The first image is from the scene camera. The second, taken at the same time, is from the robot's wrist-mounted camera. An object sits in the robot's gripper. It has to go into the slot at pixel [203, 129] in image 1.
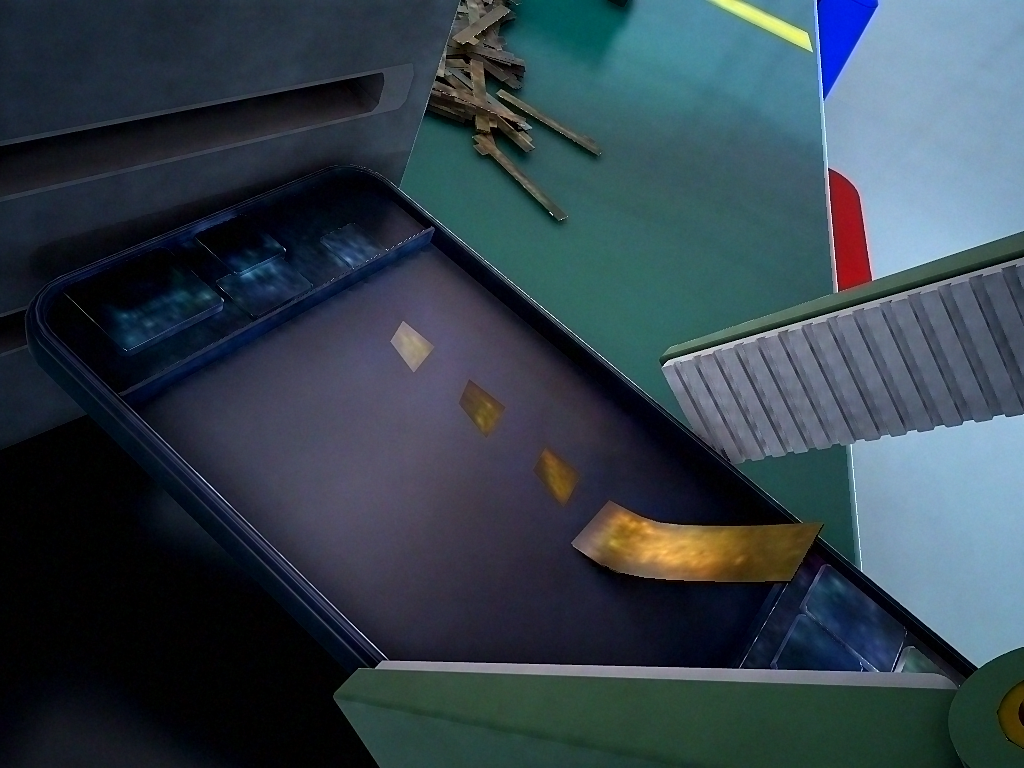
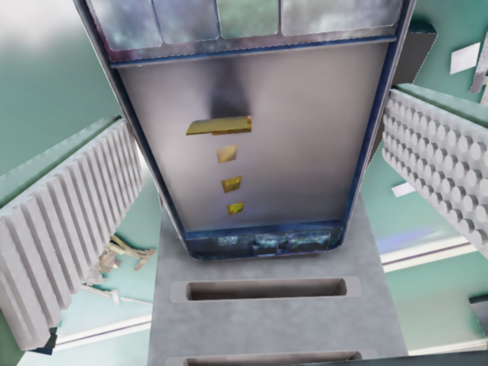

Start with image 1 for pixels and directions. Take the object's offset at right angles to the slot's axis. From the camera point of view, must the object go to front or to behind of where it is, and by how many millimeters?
To front, 14.4 mm
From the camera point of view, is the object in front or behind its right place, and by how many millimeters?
Behind, 14.4 mm
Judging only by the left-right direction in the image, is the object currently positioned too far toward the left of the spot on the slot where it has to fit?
Yes
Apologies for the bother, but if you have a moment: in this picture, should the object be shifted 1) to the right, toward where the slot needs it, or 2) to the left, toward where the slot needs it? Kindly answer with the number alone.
1
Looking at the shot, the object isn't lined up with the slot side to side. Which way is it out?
Left
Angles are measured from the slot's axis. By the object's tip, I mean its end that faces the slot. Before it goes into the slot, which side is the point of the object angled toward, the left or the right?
It's angled toward the left.
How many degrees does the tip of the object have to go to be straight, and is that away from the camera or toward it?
4°, away from the camera
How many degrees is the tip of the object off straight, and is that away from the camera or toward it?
4°, toward the camera
